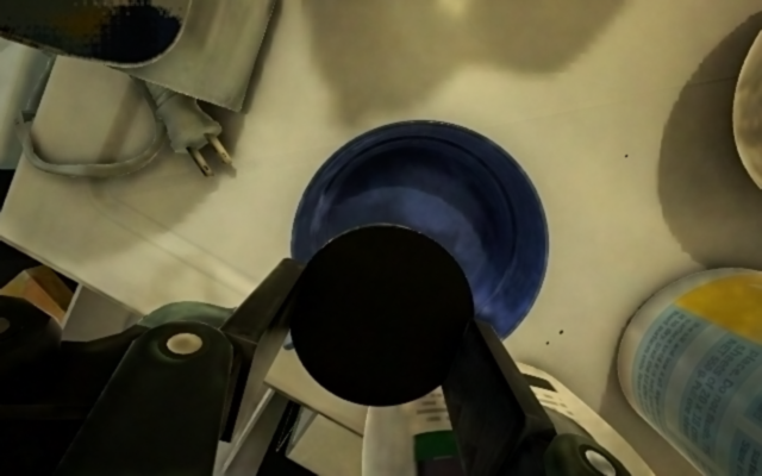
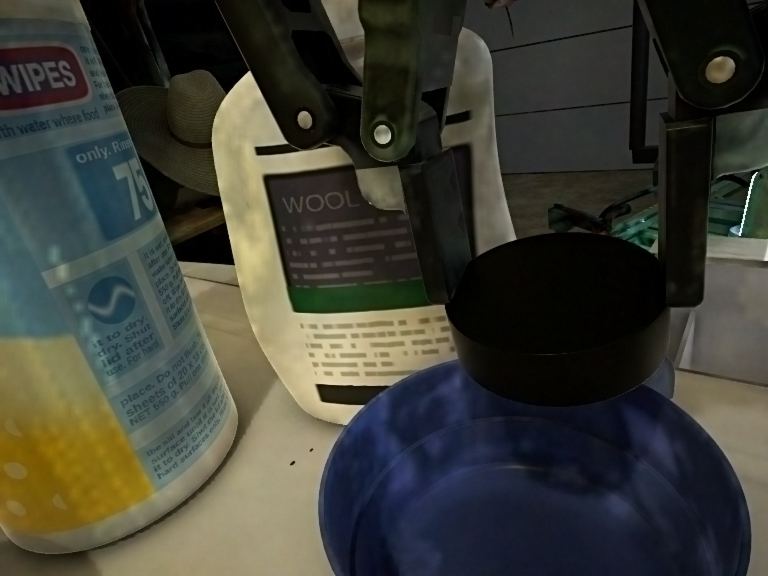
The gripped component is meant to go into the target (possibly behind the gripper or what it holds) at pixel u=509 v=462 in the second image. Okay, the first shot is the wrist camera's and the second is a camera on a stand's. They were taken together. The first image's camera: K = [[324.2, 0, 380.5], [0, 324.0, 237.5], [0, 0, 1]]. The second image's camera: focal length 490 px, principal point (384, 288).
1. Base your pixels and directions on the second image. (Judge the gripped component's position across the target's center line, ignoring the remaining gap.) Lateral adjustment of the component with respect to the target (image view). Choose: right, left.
Left

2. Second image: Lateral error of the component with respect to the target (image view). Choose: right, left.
Right

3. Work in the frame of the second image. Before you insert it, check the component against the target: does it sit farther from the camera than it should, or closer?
Farther

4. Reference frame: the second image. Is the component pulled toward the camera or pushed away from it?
pushed

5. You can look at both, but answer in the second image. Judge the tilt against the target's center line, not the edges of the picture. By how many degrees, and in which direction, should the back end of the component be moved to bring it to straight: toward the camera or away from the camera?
7.3°, away from the camera

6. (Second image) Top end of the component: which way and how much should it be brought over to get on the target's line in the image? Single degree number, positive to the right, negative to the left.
3.7°
